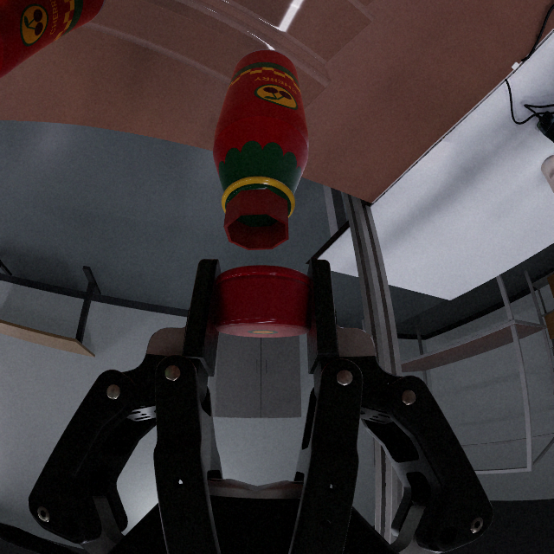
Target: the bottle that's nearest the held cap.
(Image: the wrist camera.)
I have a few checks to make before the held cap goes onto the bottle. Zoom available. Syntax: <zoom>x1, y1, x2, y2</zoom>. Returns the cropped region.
<zoom>140, 80, 410, 350</zoom>
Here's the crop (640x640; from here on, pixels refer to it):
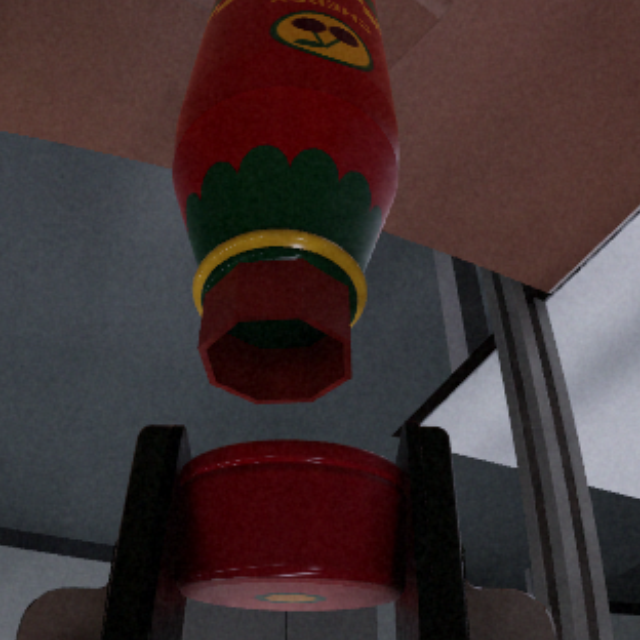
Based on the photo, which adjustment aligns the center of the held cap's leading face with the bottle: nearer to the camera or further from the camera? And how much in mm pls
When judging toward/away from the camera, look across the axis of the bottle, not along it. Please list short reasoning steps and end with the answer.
Leading end at (292, 479), bottle at (276, 363)
Gap along the axis ≈ 28.7 mm
Pushed straight on, it lands at (295, 336)
Its miss has a component of 27.4 px nearer to the camera
Scale that way ≈ 3.28 px/mm
Offset = 27.4 / 3.28 = 8.4 mm
So: 8.4 mm further
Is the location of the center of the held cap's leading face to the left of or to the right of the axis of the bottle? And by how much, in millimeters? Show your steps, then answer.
Leading end at (292, 479), bottle at (276, 363)
Gap along the axis ≈ 28.7 mm
Pushed straight on, it lands at (295, 336)
Its miss has a component of 17.5 px to the right
Scale that way ≈ 5.4 px/mm
Offset = 17.5 / 5.4 = 3.2 mm
So: 3.2 mm right
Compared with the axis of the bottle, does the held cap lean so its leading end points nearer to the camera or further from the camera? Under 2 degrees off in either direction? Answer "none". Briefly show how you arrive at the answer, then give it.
If it were straight, the held cap would be seen about 64° from end-on
It's seen about 72° from end-on
Its back end leans 72 - 64 = 8° further from the camera, so its leading end points nearer to the camera
So: nearer
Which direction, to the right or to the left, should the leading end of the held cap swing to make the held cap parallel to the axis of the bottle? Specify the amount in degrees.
0 degrees
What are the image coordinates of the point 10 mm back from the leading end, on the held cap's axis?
(291, 541)
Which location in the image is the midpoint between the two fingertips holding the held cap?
(294, 460)
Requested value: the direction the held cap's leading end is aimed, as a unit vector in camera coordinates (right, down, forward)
[0.00, -0.94, 0.33]
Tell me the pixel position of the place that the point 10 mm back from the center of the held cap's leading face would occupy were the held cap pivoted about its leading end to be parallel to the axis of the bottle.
(292, 538)
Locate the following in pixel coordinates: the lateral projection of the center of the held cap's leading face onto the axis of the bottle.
(272, 500)
